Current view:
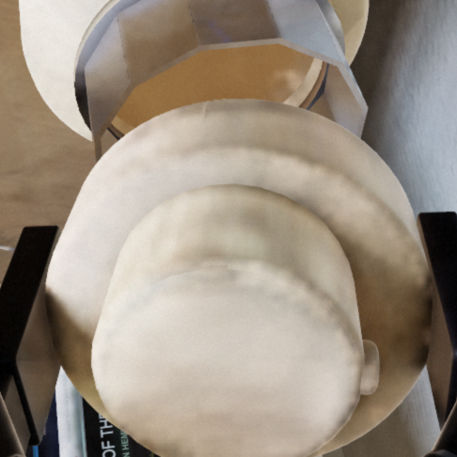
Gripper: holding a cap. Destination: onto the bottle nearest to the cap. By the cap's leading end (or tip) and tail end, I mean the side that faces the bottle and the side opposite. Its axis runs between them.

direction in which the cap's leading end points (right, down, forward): [0.08, -0.48, 0.87]

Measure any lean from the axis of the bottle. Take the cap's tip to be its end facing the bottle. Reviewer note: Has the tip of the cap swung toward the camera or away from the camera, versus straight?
The tip has swung 23° away from the camera.

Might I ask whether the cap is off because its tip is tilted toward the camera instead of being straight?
No

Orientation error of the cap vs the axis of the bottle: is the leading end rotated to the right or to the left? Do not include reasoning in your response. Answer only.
right

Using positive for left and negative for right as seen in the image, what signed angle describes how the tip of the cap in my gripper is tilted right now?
-10°
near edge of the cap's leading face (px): (210, 98)
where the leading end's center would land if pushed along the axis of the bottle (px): (212, 150)
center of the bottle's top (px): (231, 148)
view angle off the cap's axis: 34 degrees

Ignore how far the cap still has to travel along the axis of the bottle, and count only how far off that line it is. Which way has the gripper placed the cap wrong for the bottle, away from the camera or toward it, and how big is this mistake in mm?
Toward the camera, 0.9 mm.
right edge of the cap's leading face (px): (416, 225)
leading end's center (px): (241, 256)
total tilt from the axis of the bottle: 25 degrees
